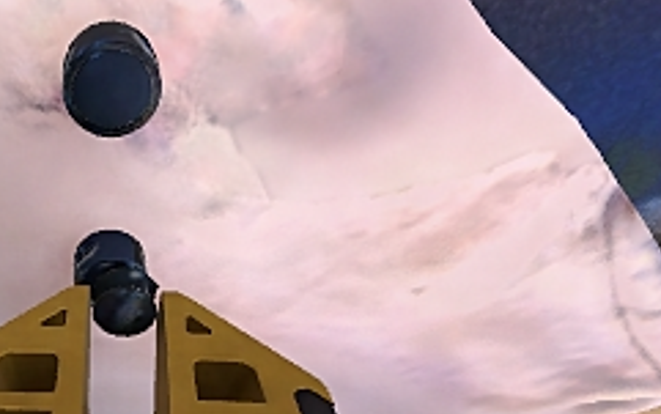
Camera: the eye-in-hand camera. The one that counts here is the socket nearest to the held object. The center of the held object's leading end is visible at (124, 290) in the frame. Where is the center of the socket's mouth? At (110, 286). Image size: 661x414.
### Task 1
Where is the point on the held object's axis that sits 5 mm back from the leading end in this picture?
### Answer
(124, 306)

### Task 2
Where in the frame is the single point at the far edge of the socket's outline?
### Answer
(112, 307)

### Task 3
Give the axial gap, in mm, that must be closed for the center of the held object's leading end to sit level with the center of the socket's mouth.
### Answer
3.2 mm

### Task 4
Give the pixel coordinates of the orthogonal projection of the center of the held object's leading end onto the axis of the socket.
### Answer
(111, 296)

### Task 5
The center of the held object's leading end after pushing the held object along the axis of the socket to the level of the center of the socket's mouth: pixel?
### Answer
(124, 280)

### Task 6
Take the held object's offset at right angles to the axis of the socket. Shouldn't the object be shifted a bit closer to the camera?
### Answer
No

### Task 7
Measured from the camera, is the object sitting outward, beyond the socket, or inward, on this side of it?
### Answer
Inward

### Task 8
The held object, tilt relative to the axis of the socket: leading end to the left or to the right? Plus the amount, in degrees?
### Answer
right, 3 deg

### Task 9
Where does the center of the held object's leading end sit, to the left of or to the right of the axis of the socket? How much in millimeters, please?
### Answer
right, 3.0 mm

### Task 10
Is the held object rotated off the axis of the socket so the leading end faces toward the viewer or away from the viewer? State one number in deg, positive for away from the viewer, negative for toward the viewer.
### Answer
3

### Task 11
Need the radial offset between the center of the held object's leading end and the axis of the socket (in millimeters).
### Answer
3.3 mm
